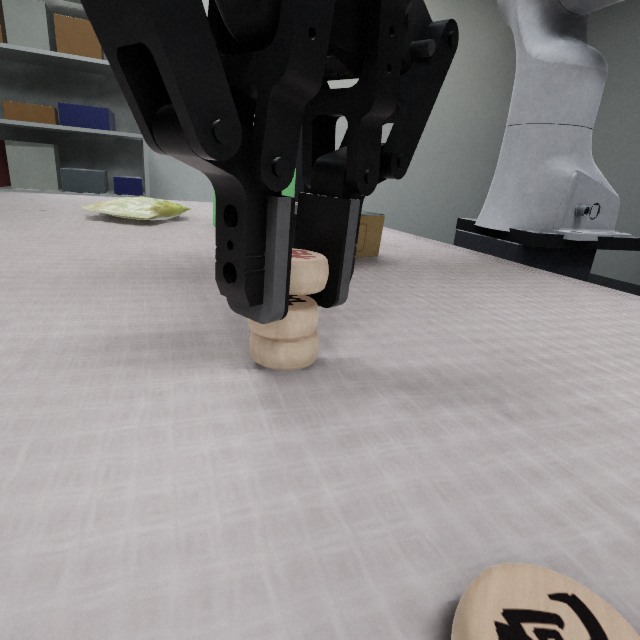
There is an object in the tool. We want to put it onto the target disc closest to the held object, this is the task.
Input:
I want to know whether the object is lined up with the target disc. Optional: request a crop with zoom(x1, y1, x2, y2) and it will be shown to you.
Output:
zoom(240, 210, 390, 360)
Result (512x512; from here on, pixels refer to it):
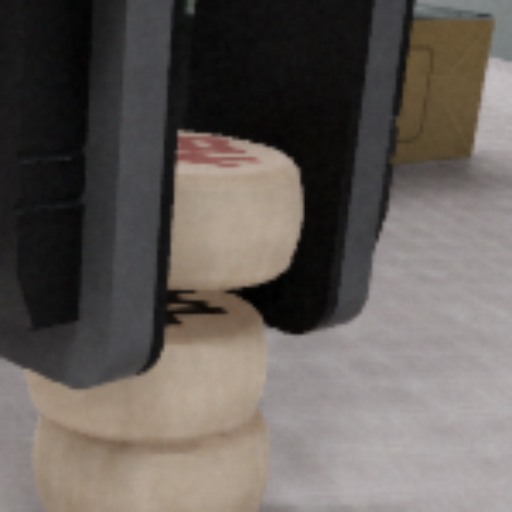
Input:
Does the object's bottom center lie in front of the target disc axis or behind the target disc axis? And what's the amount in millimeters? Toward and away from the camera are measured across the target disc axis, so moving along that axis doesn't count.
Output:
In front, 2 mm
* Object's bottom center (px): x=172, y=259
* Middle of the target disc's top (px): x=149, y=304
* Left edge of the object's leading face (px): x=52, y=250
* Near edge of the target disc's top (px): x=146, y=340
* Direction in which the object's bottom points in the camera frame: [-0.09, 0.94, 0.34]
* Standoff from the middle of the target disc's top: 5 mm
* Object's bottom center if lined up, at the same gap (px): x=152, y=253
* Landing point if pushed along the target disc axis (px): x=169, y=310
